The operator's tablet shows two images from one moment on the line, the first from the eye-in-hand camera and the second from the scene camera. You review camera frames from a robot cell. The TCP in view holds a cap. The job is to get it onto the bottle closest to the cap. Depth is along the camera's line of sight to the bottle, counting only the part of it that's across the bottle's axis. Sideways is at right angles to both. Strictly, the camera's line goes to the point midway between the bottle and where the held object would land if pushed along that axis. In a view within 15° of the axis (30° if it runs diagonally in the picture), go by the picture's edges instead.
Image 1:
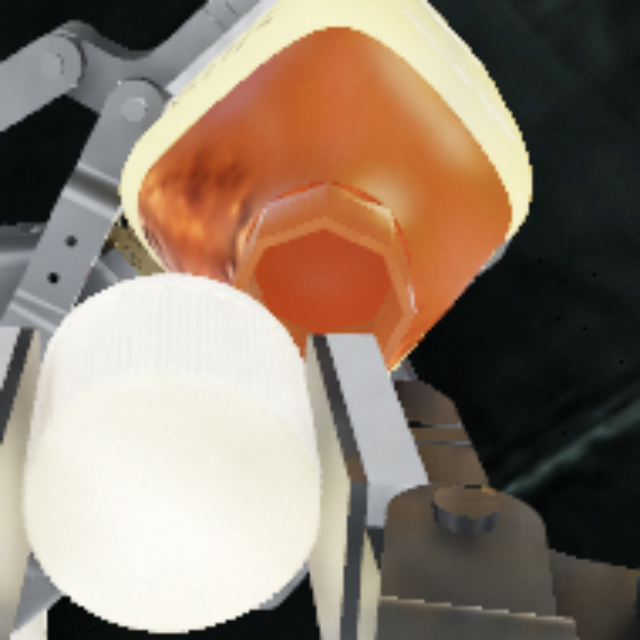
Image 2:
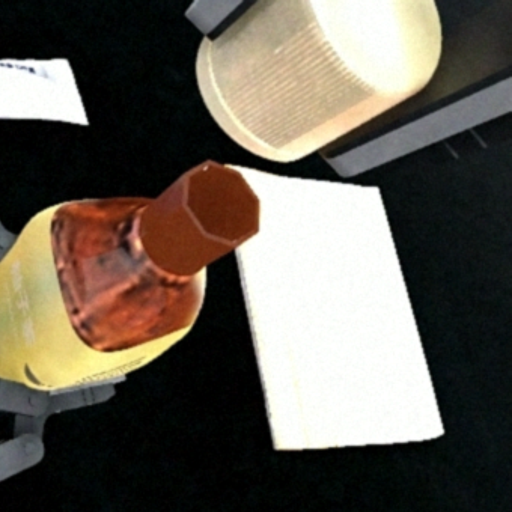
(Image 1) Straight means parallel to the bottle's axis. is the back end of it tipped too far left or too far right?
right
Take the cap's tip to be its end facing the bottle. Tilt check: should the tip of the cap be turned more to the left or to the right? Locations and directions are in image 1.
right
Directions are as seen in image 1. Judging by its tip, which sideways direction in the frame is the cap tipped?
Left
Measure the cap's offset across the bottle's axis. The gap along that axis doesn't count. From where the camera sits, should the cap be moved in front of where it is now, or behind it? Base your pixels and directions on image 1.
in front
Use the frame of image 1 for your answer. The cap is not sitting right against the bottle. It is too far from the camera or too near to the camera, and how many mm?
Too far from the camera, by 4.3 mm.
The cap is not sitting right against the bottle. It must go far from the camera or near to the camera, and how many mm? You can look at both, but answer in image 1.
Near to the camera, by 4.3 mm.
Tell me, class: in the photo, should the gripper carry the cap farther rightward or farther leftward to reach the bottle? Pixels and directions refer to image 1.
It should carry it farther rightward.
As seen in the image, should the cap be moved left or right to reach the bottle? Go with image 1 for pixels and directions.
Right
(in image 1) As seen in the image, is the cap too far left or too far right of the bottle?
Too far left
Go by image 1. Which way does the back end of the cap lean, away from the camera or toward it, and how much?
Away from the camera, 4.0 degrees.
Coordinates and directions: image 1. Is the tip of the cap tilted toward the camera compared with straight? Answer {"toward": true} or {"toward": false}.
{"toward": true}
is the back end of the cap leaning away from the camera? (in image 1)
yes
